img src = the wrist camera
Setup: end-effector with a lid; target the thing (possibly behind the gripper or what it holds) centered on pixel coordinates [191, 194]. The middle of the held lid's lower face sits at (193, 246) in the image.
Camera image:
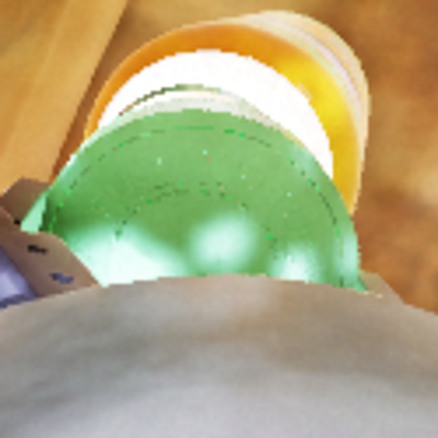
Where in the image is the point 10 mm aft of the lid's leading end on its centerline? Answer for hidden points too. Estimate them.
(193, 261)

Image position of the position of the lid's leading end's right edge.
(344, 246)

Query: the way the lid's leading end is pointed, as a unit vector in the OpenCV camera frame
[0.01, -0.24, 0.97]

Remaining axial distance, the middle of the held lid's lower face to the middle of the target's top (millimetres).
Hard to tell at this size: roughly 23 to 46 mm. A closer look would help.

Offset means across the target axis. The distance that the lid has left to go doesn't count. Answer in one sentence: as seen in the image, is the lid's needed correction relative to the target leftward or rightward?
Its needed correction is leftward.

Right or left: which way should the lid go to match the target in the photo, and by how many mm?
Left, 9 mm

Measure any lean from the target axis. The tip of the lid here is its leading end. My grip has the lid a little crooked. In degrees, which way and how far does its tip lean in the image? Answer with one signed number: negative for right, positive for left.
13°

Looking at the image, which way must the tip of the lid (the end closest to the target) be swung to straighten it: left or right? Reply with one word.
right

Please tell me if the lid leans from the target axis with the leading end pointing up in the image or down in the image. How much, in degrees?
1 degree up

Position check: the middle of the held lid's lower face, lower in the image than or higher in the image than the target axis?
Lower

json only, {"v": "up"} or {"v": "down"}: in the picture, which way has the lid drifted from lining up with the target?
{"v": "down"}
